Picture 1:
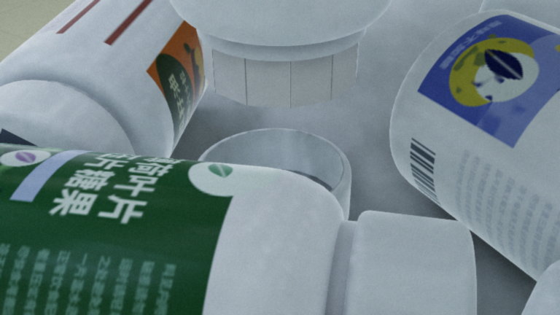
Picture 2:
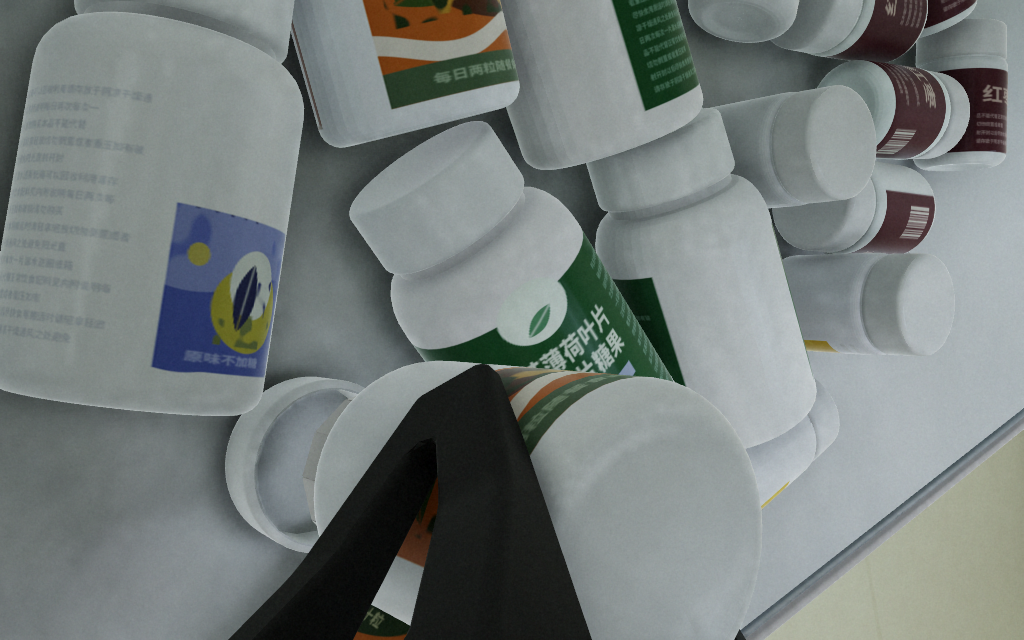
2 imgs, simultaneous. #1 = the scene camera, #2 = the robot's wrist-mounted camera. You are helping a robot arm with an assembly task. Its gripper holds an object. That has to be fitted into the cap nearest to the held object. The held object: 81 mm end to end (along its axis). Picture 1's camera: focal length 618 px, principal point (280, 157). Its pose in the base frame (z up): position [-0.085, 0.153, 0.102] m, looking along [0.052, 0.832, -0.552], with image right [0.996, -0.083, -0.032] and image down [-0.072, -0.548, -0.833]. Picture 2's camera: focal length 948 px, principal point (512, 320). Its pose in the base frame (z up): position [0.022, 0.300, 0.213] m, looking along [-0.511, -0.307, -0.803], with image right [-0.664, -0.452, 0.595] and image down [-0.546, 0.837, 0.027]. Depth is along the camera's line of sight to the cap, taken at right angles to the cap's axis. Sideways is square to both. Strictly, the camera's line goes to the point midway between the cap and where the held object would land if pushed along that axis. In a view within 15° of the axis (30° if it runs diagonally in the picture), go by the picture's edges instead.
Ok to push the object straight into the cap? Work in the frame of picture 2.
Not yet. Shift the object 2 mm toward the bottom of the picture and 3 mm away from the viewer. Then guide it straight in.
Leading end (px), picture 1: (281, 71)
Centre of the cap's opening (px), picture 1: (271, 166)
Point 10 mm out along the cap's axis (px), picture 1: (269, 132)
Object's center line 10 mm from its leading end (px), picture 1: (281, 28)
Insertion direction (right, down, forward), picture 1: [0.03, 0.83, 0.55]
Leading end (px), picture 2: (381, 471)
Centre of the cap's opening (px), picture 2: (330, 467)
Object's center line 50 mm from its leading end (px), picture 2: (527, 514)
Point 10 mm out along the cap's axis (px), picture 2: (350, 474)
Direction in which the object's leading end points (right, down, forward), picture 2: [-0.58, -0.01, 0.81]
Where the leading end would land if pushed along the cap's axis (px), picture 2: (323, 453)
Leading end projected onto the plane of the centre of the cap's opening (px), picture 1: (285, 170)
